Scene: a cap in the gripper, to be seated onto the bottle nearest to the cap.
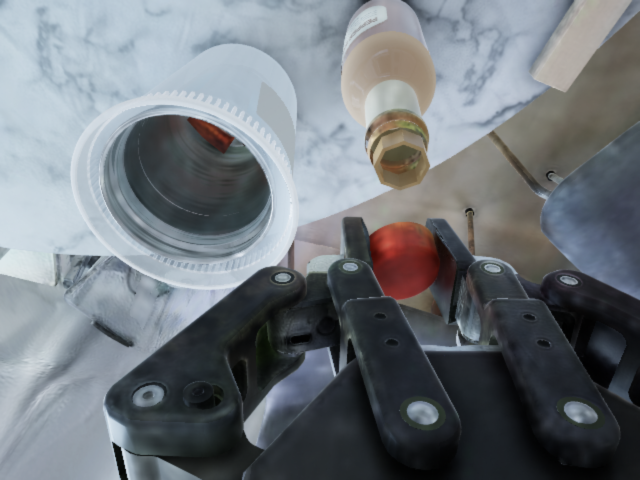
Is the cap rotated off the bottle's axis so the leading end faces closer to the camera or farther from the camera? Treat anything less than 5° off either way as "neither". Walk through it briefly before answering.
Leading end at (397, 249)
10 mm back along its center line: (402, 268)
If it were straight, that would be at (399, 268)
The difference has a component of 0.6 px farther from the camera
At about 2.25 px/mm, that's 0.6 / 2.25 = 0.3 mm
Its back end leans asin(0.3 / 10) = 2° that way, so its leading end points closer to the camera
So: neither
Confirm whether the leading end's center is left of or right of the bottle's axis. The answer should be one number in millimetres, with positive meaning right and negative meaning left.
-5.6
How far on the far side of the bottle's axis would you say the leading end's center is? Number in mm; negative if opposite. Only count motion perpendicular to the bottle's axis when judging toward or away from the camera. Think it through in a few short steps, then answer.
Leading end at (397, 249), bottle at (402, 166)
Gap along the axis ≈ 31.2 mm
Pushed straight on, it lands at (391, 199)
Its miss has a component of 31.2 px farther from the camera
Scale that way ≈ 2.19 px/mm
Offset = 31.2 / 2.19 = 14.2 mm
So: 14.2
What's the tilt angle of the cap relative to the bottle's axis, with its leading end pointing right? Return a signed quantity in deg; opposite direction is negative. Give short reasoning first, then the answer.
Leading end at (397, 249)
10 mm back along its center line: (402, 268)
If it were straight, that would be at (399, 268)
The difference has a component of 3.1 px right
At about 3.07 px/mm, that's 3.1 / 3.07 = 1.0 mm
Its back end leans asin(1.0 / 10) = 6° that way, so its leading end points left
So: -6
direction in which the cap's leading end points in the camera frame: [-0.05, -0.62, 0.78]
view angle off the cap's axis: 42°
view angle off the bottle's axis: 30°
